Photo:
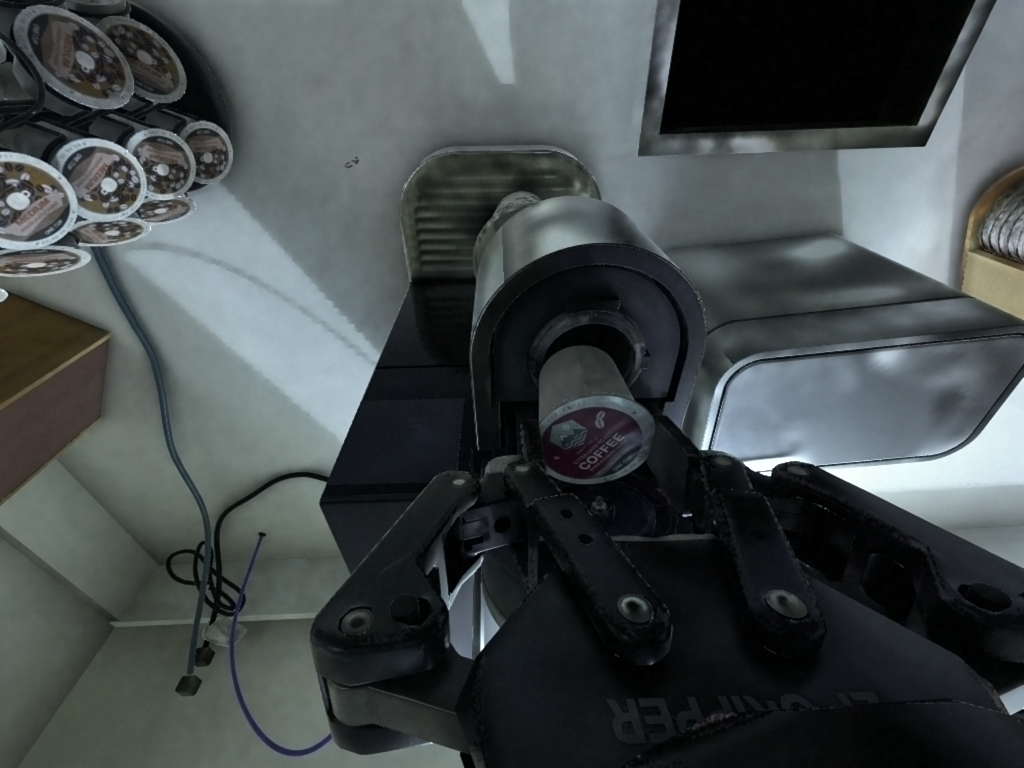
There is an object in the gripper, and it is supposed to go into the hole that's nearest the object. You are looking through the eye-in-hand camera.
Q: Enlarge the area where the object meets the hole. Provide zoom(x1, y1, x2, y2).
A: zoom(490, 280, 690, 480)
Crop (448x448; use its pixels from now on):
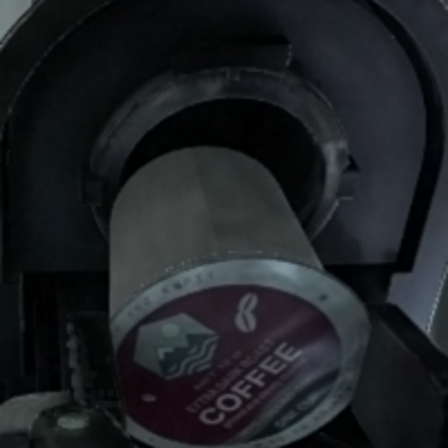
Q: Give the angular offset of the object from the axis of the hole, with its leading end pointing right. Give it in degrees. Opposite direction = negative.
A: 1.0
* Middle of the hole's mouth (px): (220,190)
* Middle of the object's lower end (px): (196,217)
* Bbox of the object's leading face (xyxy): [110, 144, 282, 283]
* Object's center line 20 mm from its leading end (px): (210,277)
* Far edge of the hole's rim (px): (242,267)
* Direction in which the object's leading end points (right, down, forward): [-0.02, -0.61, 0.79]
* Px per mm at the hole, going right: 4.6
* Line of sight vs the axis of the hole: 35.6°
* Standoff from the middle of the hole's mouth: 7.6 mm
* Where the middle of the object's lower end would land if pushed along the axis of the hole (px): (190,198)
